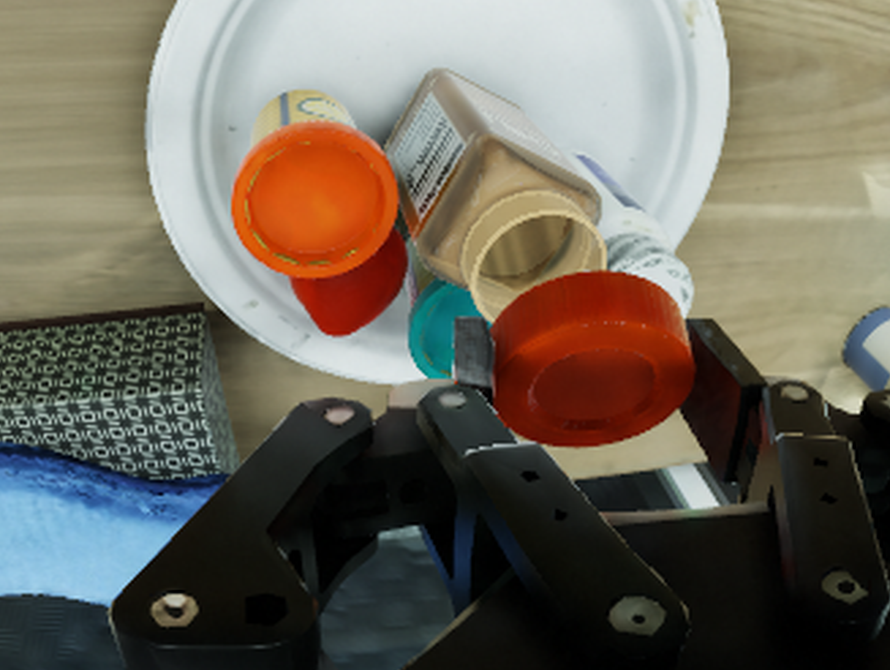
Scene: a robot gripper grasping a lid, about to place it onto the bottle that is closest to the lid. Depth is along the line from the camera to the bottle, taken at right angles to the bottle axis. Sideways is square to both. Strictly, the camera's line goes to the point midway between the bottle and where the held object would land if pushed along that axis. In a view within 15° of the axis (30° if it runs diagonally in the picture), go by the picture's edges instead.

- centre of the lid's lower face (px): (586, 342)
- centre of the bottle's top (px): (541, 273)
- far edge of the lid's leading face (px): (620, 393)
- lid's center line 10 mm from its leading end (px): (592, 377)
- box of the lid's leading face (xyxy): [486, 269, 683, 401]
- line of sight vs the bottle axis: 37°
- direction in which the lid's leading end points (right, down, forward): [0.01, -0.65, 0.76]
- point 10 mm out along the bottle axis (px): (554, 294)
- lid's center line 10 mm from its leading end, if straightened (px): (603, 369)
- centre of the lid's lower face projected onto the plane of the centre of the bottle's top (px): (538, 267)
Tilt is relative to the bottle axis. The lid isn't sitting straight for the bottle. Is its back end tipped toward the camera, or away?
Away
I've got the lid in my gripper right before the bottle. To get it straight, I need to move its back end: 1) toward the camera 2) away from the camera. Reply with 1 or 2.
1
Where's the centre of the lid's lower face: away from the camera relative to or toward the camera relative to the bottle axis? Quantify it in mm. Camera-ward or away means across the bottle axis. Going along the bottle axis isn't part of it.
toward, 2 mm
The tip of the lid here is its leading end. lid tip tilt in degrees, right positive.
17
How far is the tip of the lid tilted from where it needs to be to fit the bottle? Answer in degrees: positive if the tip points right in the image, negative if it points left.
+17°
